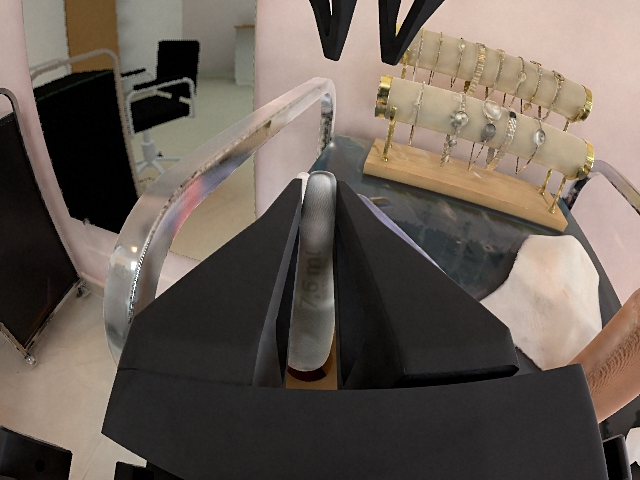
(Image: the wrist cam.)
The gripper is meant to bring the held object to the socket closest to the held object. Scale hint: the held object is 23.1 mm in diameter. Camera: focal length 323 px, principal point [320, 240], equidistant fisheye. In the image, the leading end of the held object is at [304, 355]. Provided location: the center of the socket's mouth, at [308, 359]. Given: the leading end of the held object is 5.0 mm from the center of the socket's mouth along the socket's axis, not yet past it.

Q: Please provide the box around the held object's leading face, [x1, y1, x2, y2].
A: [282, 338, 326, 373]
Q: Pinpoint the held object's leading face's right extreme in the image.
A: [327, 357]
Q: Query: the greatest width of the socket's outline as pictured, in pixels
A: 50 px
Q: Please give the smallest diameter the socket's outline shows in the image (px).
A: 42 px
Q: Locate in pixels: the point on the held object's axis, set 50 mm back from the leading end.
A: [312, 271]
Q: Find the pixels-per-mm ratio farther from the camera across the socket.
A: 1.8
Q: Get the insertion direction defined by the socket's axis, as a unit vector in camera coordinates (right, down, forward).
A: [-0.09, 0.77, 0.64]
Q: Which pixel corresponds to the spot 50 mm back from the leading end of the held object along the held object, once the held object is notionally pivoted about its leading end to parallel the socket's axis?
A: [311, 284]
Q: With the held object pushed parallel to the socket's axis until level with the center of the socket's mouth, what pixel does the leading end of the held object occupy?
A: [304, 360]
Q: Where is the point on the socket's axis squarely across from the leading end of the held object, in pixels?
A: [308, 354]
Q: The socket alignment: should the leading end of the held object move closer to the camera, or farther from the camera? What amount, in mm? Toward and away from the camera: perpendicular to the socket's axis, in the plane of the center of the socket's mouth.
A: farther, 0.6 mm
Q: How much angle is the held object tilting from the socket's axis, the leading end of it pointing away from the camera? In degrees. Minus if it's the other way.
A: -8
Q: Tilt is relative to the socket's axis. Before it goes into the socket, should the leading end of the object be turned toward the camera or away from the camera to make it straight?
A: away
